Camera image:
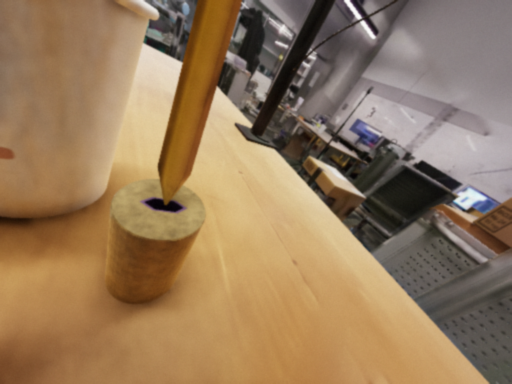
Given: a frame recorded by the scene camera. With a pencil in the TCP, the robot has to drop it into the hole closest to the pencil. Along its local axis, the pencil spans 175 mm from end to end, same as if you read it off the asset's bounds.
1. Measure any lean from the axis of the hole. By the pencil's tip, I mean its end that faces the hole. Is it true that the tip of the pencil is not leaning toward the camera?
No
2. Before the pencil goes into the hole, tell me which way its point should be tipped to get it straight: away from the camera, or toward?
Away
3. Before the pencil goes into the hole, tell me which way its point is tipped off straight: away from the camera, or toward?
Toward
